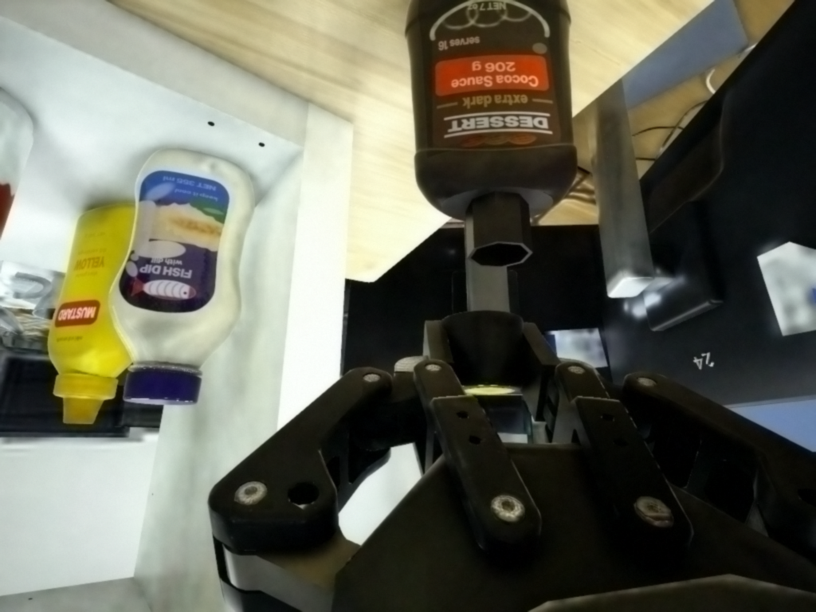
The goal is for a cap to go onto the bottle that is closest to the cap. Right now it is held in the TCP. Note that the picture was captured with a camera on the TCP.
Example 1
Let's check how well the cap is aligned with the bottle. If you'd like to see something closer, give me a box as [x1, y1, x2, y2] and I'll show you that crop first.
[360, 210, 600, 450]
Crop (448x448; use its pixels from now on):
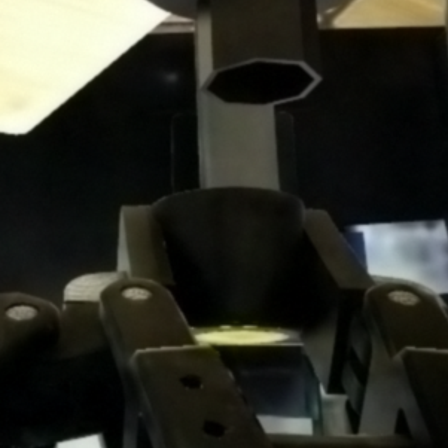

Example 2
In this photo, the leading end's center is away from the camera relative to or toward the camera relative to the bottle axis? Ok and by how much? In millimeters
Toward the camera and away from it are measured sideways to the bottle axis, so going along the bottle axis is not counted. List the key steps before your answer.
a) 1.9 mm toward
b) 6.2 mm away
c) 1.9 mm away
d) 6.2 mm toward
Leading end at (225, 209), bottle at (260, 84)
Gap along the axis ≈ 28.7 mm
Pushed straight on, it lands at (220, 83)
Its miss has a component of 3.5 px toward the camera
Scale that way ≈ 1.88 px/mm
Offset = 3.5 / 1.88 = 1.9 mm
So: a

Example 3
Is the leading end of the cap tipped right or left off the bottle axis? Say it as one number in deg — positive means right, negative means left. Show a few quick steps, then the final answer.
Leading end at (225, 209)
20 mm back along its center line: (229, 304)
If it were straight, that would be at (229, 304)
The difference has a component of 0.3 px right
At about 5.03 px/mm, that's 0.3 / 5.03 = 0.1 mm
Its back end leans asin(0.1 / 20) = 0° that way
So: 0
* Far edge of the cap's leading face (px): (228, 228)
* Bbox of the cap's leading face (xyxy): [149, 186, 304, 228]
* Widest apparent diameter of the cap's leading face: 155 px
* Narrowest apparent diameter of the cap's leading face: 42 px
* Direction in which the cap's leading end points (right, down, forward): [0.01, -0.95, 0.31]
